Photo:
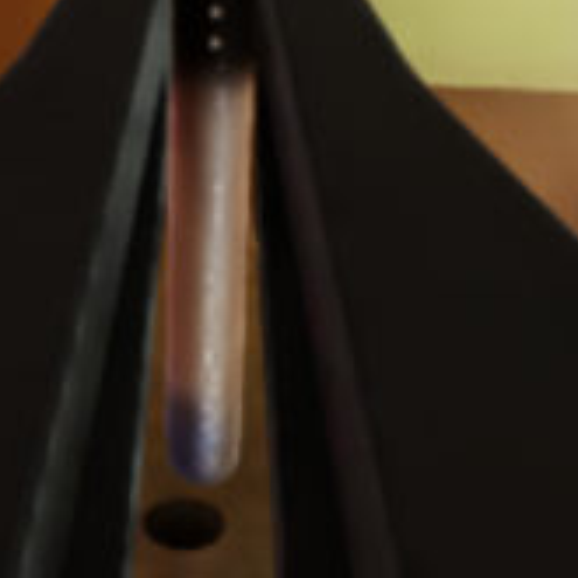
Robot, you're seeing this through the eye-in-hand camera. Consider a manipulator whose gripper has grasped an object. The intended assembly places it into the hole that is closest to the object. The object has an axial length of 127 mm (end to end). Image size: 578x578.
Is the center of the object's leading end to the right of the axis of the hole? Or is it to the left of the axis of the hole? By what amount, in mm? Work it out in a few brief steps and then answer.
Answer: Leading end at (202, 461), hole at (183, 523)
Gap along the axis ≈ 3.7 mm
Pushed straight in, it lands at (201, 501)
Its miss has a component of 17.4 px to the right
Scale that way ≈ 10.39 px/mm
Offset = 17.4 / 10.39 = 1.7 mm
So: Right, 1.7 mm
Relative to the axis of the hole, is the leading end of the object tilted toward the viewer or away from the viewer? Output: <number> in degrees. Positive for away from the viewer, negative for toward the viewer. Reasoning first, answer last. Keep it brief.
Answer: If it were straight, the object would be seen about 61° from end-on
It's seen about 39° from end-on
Its tail end leans 61 - 39 = 22° toward the viewer, so its leading end points away from the viewer
So: 22
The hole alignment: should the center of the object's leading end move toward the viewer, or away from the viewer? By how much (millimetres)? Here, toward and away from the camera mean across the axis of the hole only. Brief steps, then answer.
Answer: Leading end at (202, 461), hole at (183, 523)
Gap along the axis ≈ 3.7 mm
Pushed straight in, it lands at (201, 501)
Its miss has a component of 22.6 px away from the viewer
Scale that way ≈ 6.42 px/mm
Offset = 22.6 / 6.42 = 3.5 mm
So: Toward, 3.5 mm
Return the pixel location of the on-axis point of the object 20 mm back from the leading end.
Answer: (205, 299)
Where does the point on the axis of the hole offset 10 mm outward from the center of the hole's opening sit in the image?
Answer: (185, 411)
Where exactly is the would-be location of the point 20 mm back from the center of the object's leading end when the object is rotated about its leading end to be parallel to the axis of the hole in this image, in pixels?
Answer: (205, 247)
